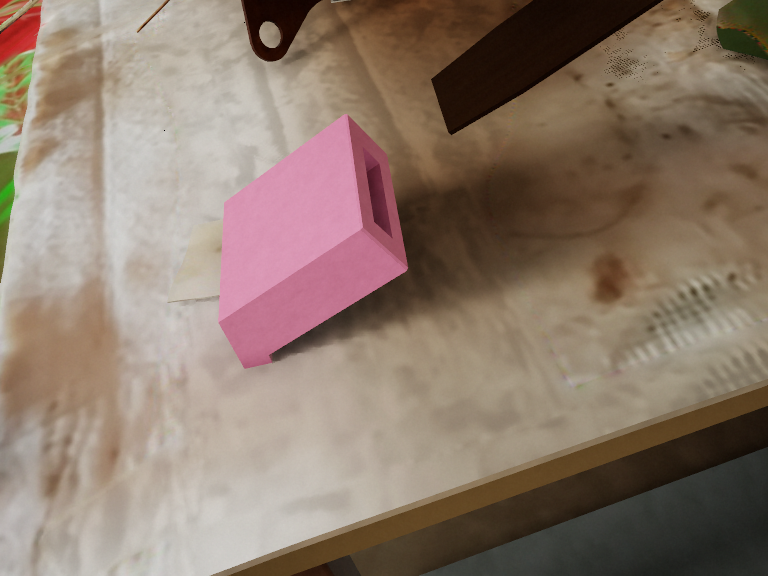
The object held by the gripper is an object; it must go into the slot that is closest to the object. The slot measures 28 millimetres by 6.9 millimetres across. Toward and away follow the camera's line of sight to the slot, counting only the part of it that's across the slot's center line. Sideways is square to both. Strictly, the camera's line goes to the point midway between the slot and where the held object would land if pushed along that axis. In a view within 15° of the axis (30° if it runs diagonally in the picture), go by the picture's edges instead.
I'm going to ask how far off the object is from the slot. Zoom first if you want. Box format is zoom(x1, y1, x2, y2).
zoom(240, 0, 600, 360)
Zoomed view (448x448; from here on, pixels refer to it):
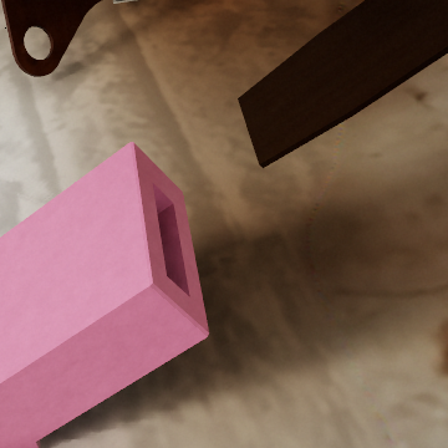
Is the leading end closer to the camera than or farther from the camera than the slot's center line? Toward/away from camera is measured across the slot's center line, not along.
farther
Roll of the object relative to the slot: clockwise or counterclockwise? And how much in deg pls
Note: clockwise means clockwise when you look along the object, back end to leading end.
10° counterclockwise
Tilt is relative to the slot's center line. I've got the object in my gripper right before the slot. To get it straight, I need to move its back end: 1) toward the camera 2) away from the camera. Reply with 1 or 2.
2
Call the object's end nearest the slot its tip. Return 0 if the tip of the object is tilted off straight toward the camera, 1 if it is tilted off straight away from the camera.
1
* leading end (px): [250, 132]
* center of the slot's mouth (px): [170, 237]
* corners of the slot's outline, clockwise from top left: [152, 182], [173, 203], [189, 297], [166, 276]
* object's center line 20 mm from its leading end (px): [336, 73]
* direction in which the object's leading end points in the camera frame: [-0.78, 0.46, 0.42]
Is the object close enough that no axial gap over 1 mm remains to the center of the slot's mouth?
no
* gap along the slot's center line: 19.6 mm
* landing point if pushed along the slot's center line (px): [171, 187]
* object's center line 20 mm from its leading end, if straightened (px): [336, 72]
